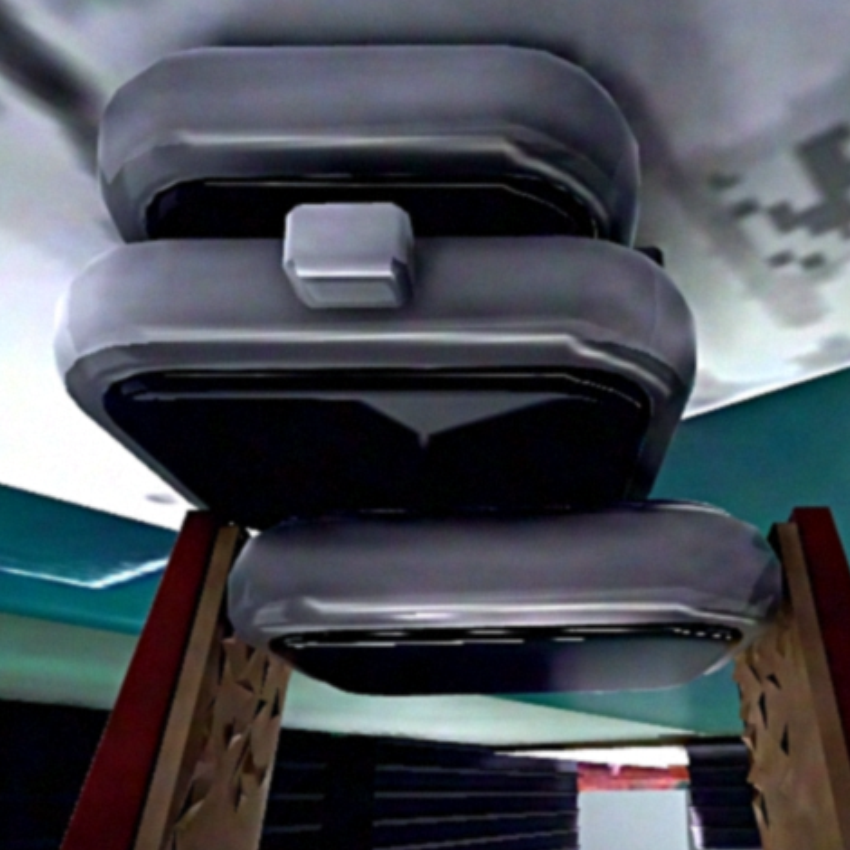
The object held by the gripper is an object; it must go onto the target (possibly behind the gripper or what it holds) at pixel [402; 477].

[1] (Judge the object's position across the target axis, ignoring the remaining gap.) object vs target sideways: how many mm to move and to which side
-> 10.8 mm, left

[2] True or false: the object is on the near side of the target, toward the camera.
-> False

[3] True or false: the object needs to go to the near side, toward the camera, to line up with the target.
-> True

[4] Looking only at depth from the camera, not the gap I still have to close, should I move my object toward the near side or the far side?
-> Toward the near side.
